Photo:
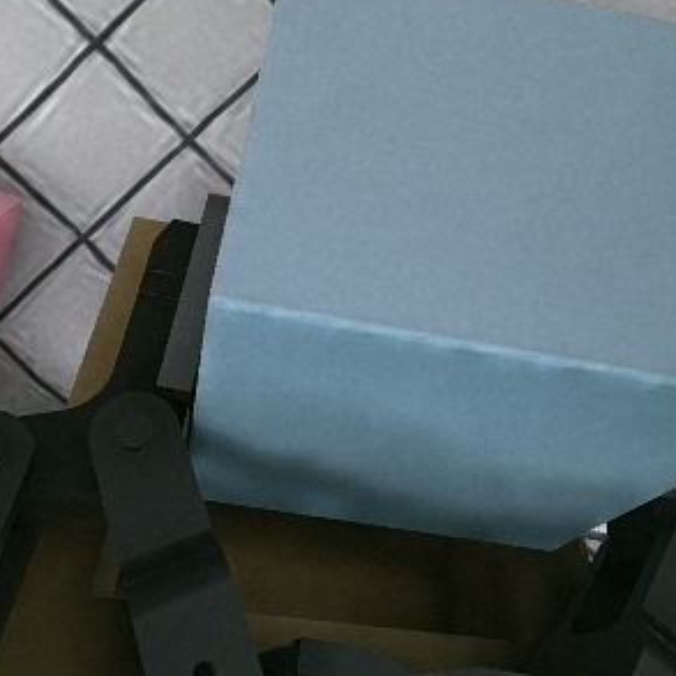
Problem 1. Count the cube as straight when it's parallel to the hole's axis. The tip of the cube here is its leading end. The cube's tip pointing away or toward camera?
away

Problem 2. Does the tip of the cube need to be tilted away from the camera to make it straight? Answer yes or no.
no

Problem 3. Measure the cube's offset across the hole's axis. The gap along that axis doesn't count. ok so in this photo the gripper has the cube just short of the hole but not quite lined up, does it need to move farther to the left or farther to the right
farther to the left

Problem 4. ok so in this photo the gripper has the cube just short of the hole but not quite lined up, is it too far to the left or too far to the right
too far to the right

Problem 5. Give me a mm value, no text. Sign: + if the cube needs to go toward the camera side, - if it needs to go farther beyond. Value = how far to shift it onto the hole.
15.8

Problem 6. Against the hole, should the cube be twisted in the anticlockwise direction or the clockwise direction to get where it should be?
anticlockwise

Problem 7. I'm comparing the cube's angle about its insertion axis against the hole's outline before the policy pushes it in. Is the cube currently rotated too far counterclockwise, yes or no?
No.

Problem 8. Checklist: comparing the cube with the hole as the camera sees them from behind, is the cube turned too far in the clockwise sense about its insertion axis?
Yes
